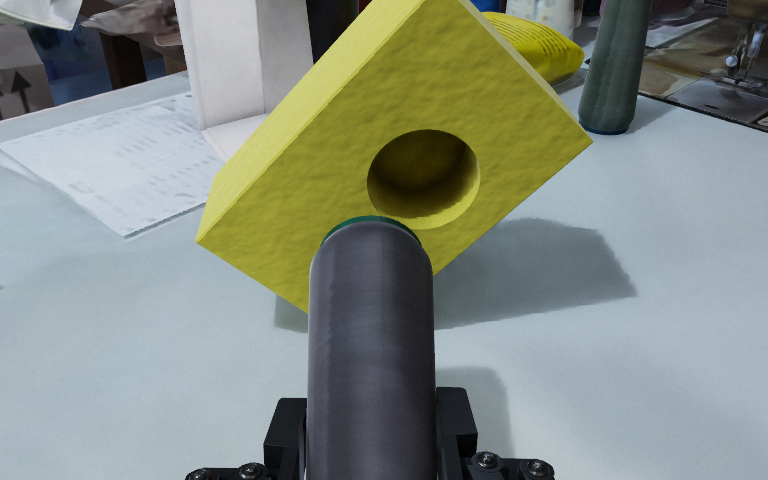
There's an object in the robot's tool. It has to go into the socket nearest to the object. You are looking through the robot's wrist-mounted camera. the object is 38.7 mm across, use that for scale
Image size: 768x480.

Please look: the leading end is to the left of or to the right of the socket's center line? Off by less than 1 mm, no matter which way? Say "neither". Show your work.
Leading end at (371, 259), socket at (423, 181)
Gap along the axis ≈ 36.0 mm
Pushed straight in, it lands at (365, 202)
Its miss has a component of 60.7 px to the left
Scale that way ≈ 2.71 px/mm
Offset = 60.7 / 2.71 = 22.4 mm
Answer: Left
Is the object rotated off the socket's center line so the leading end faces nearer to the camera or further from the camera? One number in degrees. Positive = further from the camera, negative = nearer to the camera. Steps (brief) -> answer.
If it were straight, the object would be seen about 36° from end-on
It's seen about 37° from end-on
Its back end leans 37 - 36 = 1° further from the camera, so its leading end points nearer to the camera
Answer: -1
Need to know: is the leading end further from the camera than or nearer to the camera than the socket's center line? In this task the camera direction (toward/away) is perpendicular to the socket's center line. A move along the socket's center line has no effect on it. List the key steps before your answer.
Leading end at (371, 259), socket at (423, 181)
Gap along the axis ≈ 36.0 mm
Pushed straight in, it lands at (365, 202)
Its miss has a component of 10.6 px further from the camera
Scale that way ≈ 2.34 px/mm
Offset = 10.6 / 2.34 = 4.5 mm
Answer: Further
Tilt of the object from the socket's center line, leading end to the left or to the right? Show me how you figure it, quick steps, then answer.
Leading end at (371, 259)
50 mm back along its center line: (371, 374)
If it were straight, that would be at (381, 371)
The difference has a component of 10.7 px to the left
At about 3.79 px/mm, that's 10.7 / 3.79 = 2.8 mm
Its back end leans asin(2.8 / 50) = 3° that way, so its leading end points to the right
Answer: Right
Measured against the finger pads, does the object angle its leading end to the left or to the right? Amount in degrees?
Left, 1°
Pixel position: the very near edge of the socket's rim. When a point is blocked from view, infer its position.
(416, 130)
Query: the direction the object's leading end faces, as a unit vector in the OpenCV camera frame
[-0.02, -0.58, 0.81]
